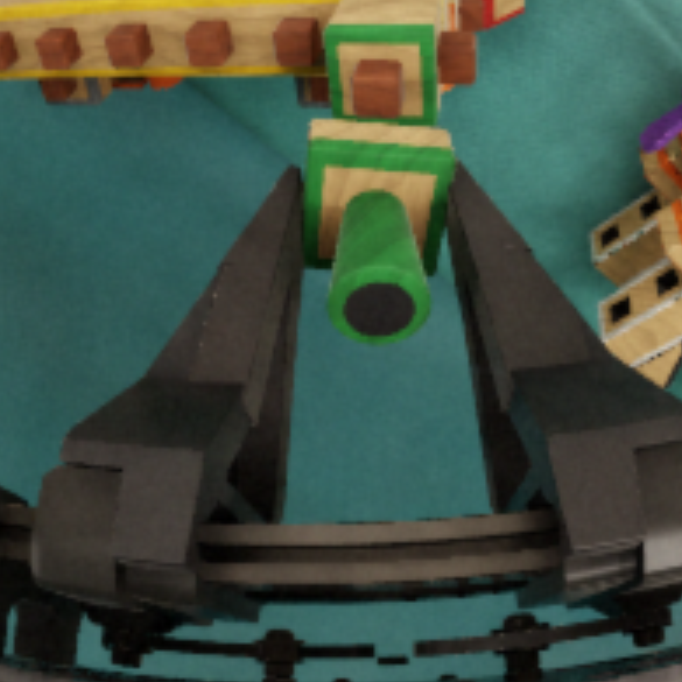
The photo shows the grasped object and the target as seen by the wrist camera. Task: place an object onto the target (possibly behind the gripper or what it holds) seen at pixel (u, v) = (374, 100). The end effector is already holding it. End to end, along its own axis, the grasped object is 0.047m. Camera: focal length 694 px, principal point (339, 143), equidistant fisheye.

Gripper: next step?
Swing the object's tail end 8 degrees left and 10 degrees to the far side, pivoting on its leading end. Twist it 10 degrees counterclockwise, as seen from its tail end. Shift the object 5.5 mm left and 1.9 mm to the near side. Then push it straight on.
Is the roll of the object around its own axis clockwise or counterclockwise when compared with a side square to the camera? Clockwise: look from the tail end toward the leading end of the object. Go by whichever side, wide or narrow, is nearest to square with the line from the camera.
clockwise
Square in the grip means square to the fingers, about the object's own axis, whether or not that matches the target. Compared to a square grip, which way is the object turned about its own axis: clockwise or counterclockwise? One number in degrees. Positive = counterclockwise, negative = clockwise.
-9
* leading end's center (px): (373, 182)
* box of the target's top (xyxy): [349, 79, 398, 120]
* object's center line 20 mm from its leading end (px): (375, 228)
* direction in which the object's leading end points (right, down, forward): [0.02, -0.44, 0.90]
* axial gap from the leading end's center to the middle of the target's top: 32.9 mm
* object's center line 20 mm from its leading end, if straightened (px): (358, 237)
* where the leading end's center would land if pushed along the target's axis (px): (392, 111)
